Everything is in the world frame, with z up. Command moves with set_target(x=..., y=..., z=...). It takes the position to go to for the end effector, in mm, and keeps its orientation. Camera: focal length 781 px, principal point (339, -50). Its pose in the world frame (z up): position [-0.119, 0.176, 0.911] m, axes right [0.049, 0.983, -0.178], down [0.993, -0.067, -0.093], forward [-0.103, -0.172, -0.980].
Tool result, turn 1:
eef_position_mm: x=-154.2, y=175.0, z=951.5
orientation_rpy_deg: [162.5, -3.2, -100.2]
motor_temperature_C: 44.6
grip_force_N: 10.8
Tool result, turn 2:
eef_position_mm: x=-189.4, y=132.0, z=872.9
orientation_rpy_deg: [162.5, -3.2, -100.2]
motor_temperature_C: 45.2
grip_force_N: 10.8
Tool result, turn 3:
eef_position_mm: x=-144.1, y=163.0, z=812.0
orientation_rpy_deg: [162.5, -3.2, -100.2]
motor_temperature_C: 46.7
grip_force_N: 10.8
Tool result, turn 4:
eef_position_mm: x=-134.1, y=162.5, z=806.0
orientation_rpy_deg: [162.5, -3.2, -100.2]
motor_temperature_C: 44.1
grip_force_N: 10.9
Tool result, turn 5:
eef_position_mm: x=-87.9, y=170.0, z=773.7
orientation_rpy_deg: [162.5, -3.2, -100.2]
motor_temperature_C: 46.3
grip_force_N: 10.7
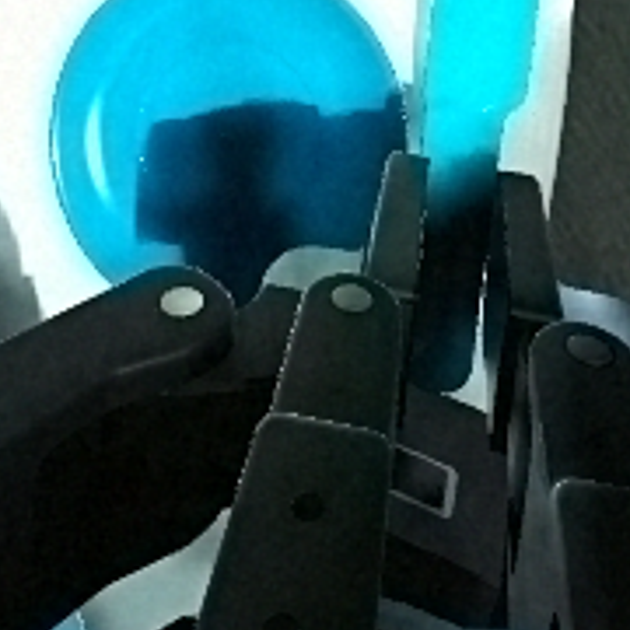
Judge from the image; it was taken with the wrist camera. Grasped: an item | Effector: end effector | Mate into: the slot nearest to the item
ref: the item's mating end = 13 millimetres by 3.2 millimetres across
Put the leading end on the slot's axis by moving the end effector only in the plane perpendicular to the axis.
set_target(x=-88.2, y=168.5, z=774.5)
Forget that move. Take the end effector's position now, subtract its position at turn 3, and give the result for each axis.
x=56.2, y=7.0, z=-38.3
